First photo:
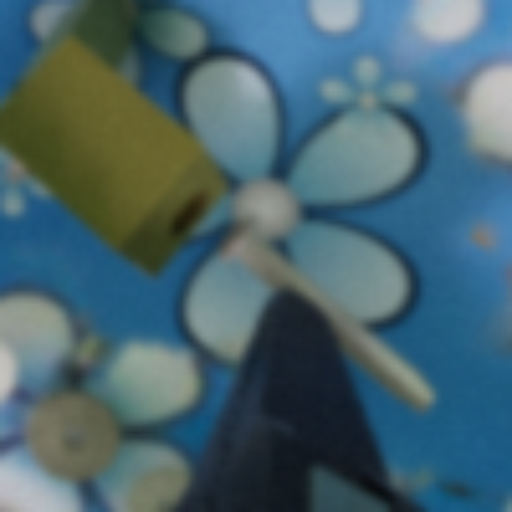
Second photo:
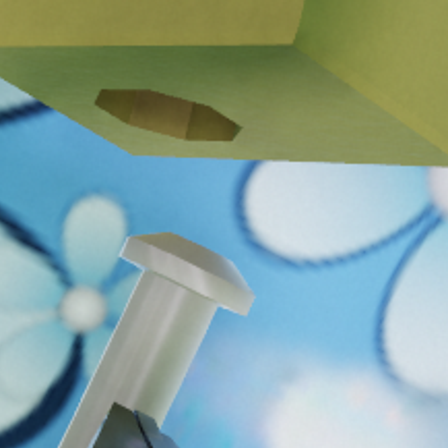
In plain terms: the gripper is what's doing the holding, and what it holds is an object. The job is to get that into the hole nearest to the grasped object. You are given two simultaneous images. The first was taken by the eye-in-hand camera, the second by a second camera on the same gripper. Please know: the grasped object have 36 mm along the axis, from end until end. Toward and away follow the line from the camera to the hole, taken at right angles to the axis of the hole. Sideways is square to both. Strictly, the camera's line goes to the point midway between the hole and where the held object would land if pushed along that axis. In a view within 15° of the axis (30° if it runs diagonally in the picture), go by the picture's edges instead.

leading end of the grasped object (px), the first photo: (229, 231)
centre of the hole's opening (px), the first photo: (190, 212)
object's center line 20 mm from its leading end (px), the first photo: (338, 325)
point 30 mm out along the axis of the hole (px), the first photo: (350, 351)
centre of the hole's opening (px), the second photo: (167, 115)
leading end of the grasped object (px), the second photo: (200, 246)
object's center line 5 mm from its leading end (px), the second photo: (162, 326)
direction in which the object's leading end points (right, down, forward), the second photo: [0.44, -0.90, 0.03]
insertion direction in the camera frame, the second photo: [0.26, -0.94, 0.23]
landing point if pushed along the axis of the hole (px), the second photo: (228, 126)
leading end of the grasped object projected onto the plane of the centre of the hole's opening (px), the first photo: (192, 199)
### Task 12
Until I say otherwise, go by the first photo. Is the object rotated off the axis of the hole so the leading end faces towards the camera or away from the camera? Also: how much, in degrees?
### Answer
towards, 16°
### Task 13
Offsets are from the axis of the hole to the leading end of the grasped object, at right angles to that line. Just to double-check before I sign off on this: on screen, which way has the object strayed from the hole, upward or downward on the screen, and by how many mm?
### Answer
Upward, 2 mm
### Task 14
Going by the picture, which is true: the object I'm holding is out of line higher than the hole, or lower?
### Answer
higher
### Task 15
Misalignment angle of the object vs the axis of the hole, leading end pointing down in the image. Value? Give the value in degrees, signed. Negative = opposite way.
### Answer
0
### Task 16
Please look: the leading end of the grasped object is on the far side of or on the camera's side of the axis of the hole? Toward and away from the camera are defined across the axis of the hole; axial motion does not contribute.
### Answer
camera's side
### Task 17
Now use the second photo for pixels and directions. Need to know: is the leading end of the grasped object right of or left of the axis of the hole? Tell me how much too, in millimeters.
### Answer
right, 4 mm
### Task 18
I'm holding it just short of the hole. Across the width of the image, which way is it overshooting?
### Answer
To the right.
